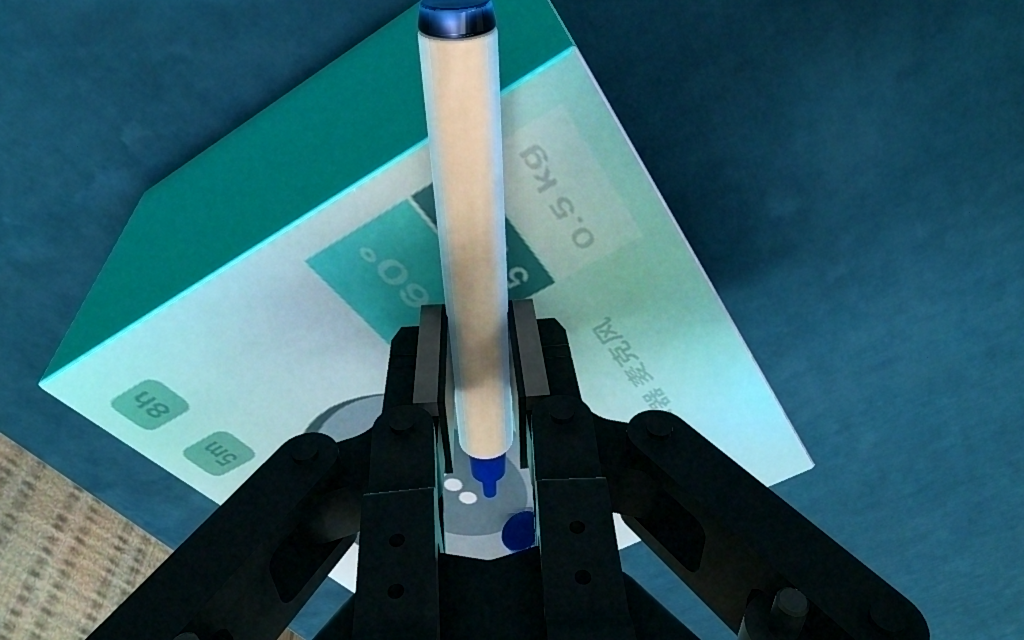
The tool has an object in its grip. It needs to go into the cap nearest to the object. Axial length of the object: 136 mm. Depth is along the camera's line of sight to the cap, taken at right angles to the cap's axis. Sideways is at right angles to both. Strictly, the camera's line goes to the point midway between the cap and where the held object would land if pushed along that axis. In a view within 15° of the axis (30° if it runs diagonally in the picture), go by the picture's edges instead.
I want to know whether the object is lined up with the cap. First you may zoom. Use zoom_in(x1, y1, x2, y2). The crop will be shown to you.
zoom_in(360, 420, 580, 640)
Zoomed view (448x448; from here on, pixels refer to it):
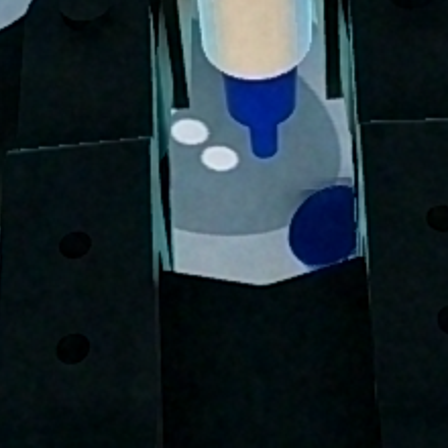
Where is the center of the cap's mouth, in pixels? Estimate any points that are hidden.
(329, 225)
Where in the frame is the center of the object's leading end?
(264, 147)
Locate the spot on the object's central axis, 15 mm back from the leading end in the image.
(259, 76)
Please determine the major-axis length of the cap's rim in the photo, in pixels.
86
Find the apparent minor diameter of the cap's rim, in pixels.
66
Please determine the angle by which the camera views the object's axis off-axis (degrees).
40
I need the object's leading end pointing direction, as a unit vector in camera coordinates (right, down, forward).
[0.03, 0.80, 0.60]
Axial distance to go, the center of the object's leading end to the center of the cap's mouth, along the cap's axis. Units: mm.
24.3 mm
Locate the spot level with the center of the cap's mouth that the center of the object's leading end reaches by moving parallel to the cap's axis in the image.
(330, 236)
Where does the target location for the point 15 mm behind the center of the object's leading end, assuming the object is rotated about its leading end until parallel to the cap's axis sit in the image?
(219, 86)
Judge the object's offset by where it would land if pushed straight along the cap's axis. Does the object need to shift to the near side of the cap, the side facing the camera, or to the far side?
far
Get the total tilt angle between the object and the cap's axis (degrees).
22
